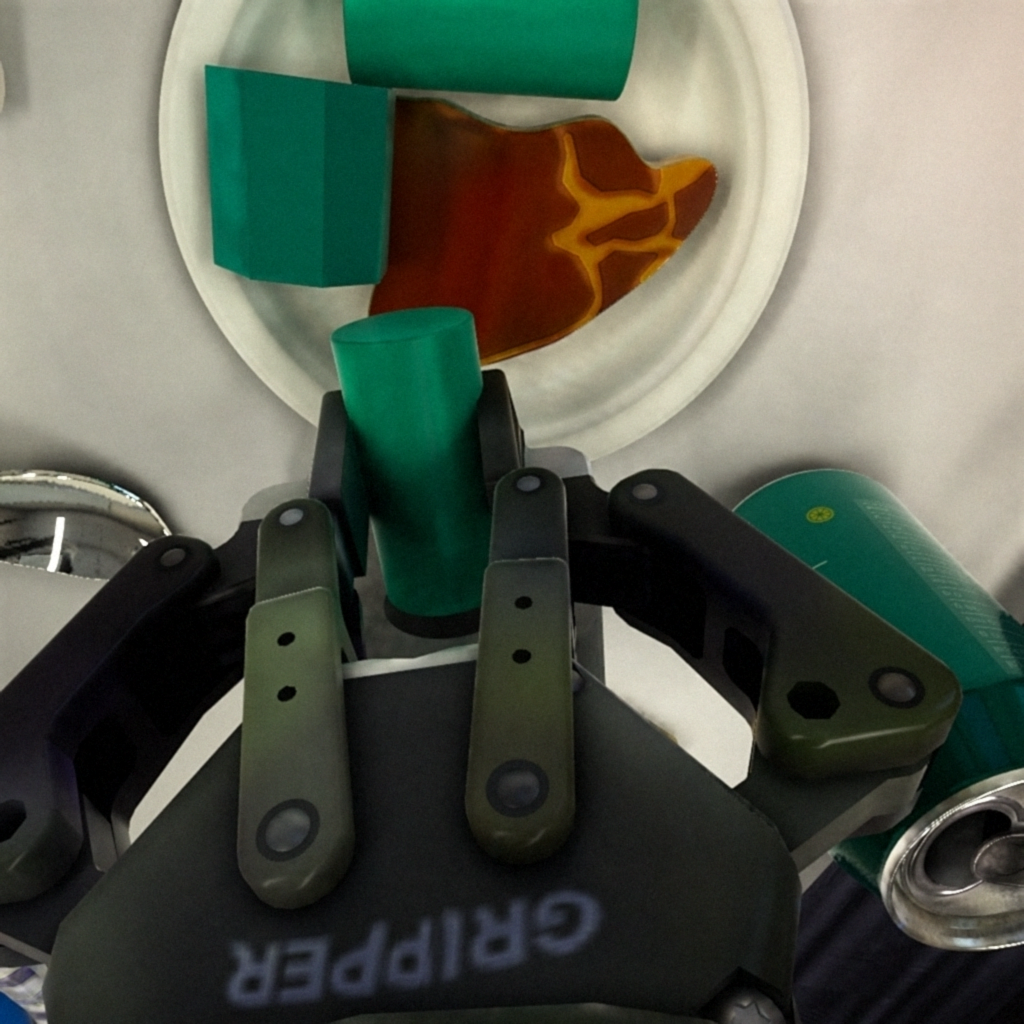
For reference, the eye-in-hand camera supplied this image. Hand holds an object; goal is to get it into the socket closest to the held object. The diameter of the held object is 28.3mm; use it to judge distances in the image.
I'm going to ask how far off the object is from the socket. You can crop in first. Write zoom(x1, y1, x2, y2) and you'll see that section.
zoom(160, 210, 700, 750)
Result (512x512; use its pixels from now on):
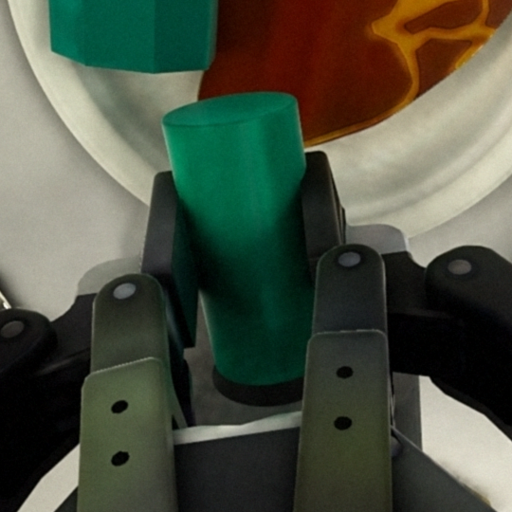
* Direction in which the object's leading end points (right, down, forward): [0.12, 0.89, 0.43]
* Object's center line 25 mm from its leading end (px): (256, 258)
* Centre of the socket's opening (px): (276, 365)
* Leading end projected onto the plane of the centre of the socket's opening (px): (275, 364)
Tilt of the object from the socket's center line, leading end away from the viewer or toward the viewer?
Toward
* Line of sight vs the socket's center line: 55°
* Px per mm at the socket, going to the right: 4.1
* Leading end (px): (273, 353)
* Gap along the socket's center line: 0.003 m
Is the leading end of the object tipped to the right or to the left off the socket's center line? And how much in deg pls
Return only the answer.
Right, 1°
